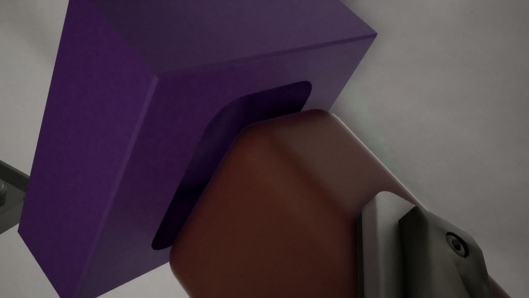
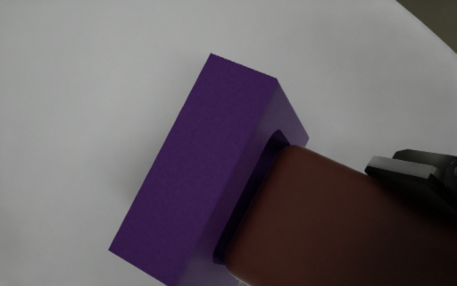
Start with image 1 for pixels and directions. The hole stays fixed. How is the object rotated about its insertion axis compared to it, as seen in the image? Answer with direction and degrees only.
clockwise 3 degrees
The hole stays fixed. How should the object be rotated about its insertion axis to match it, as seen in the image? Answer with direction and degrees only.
counterclockwise 3 degrees
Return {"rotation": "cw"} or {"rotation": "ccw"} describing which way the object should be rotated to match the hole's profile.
{"rotation": "ccw"}
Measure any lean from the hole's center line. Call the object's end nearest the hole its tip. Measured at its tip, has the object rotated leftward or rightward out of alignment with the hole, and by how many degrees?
Rightward, 2°
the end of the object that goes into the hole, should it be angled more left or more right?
left
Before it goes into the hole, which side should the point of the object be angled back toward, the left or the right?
It should be angled back toward the left.
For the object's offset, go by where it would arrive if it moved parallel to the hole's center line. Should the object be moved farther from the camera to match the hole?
No
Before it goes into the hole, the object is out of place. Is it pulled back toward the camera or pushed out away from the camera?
Pushed out
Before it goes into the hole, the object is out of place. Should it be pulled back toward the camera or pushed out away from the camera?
Pulled back
